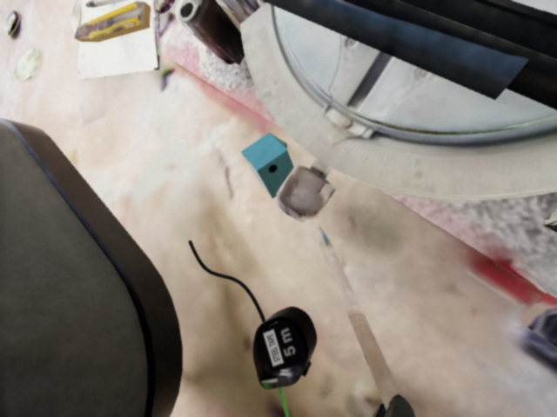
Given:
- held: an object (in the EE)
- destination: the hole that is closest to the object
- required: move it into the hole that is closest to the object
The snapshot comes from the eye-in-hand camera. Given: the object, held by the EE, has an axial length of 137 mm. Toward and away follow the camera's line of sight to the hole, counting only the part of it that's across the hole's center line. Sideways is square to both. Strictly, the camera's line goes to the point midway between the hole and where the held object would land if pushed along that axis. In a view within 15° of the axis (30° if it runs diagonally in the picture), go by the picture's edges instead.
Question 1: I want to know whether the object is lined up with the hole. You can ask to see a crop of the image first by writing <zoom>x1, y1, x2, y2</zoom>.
<zoom>230, 140, 370, 280</zoom>
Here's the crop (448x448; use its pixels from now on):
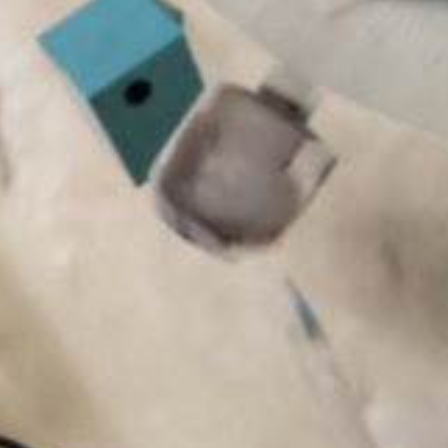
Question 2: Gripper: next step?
Swing the object's back end 11° right and 22° to the far side, pivoting on its leading end. Move the object 4.8 mm right and 2.1 mm to the near side. Then guide it straight in.
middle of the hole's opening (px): [138, 92]
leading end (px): [283, 281]
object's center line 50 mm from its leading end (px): [348, 430]
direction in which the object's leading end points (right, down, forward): [-0.14, -0.54, 0.83]
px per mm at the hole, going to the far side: 2.3
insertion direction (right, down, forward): [-0.49, -0.62, 0.61]
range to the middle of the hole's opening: 26.4 cm
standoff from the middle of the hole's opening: 80.7 mm
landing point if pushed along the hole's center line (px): [129, 106]
